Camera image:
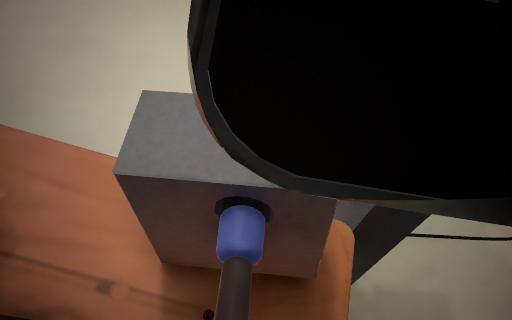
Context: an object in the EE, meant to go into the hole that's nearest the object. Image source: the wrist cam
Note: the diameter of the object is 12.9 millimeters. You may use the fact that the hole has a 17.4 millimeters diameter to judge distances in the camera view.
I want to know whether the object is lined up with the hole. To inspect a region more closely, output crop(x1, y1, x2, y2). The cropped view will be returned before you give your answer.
crop(150, 140, 330, 320)
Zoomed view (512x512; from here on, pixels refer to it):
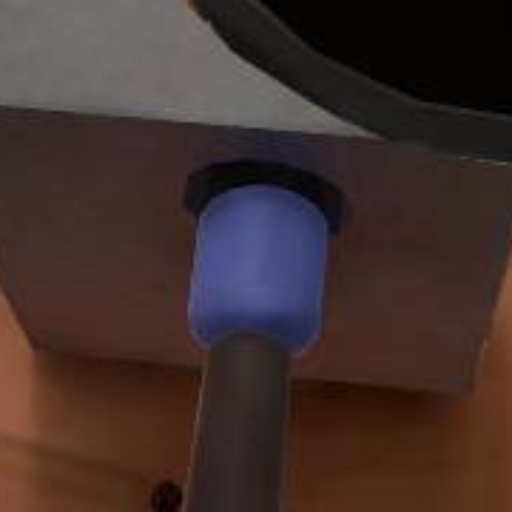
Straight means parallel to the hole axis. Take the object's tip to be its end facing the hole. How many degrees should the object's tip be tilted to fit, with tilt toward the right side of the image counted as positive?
2°
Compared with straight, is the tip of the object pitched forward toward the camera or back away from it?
The tip is pitched back away from the camera.
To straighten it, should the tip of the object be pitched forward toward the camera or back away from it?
The tip should be pitched forward toward the camera.
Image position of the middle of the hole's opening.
(265, 204)
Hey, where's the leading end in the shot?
(266, 209)
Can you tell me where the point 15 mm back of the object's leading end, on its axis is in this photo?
(250, 346)
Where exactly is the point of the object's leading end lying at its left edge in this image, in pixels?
(204, 202)
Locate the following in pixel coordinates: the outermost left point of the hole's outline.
(178, 191)
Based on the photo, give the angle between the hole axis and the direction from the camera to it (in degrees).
62
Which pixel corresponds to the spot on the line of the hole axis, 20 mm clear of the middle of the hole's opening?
(237, 397)
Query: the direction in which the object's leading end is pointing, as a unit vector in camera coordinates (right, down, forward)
[0.08, -0.77, 0.64]
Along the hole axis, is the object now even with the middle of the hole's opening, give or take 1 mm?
Yes
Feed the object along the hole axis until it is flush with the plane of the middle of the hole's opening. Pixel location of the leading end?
(266, 206)
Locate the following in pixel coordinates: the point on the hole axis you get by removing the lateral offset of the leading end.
(265, 207)
